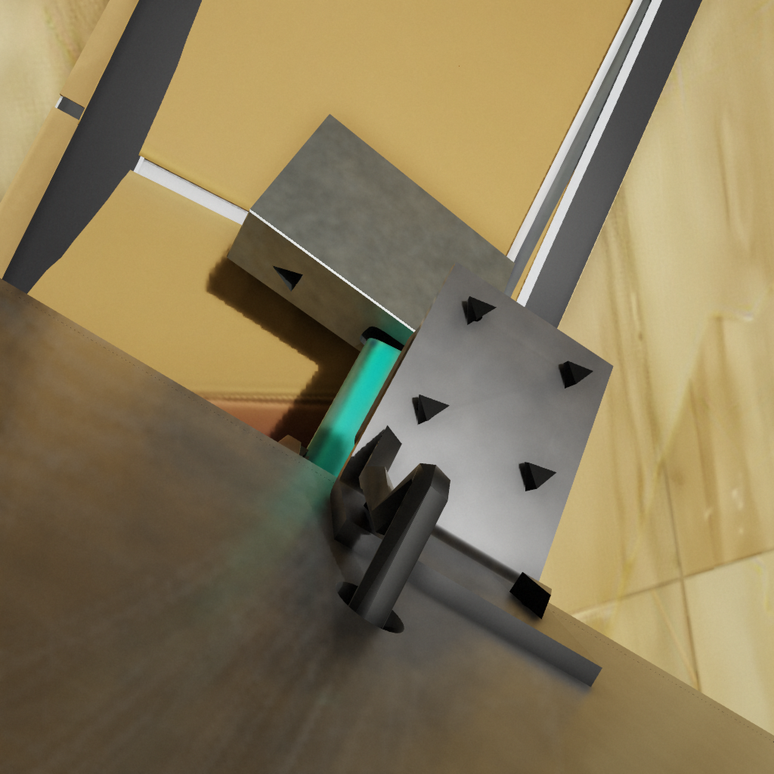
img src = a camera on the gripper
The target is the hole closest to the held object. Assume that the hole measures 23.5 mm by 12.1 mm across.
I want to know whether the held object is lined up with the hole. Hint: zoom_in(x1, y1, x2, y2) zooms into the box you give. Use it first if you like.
zoom_in(340, 250, 610, 520)
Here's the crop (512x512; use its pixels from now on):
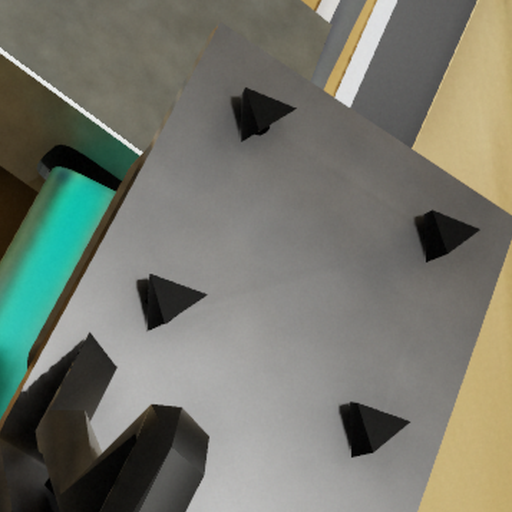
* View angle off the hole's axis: 53.4 degrees
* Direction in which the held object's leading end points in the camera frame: [0.37, -0.74, 0.56]
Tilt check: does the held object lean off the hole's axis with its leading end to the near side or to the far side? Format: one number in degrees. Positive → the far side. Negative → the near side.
0.6
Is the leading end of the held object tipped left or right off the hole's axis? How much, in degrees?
Right, 0.5 degrees
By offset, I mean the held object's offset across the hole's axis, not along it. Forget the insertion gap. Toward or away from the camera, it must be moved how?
Toward the camera
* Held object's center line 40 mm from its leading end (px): (13, 393)
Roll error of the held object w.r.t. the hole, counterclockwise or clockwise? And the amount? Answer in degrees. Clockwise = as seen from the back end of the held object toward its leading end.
Counterclockwise, 14.2 degrees
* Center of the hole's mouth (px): (101, 194)
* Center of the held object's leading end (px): (110, 202)
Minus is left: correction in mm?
-1.9 mm
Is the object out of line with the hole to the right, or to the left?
right
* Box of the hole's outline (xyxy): [36, 145, 167, 240]
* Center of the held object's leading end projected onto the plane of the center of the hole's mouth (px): (110, 201)
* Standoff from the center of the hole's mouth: 0.2 mm
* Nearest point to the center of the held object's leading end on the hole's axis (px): (101, 195)
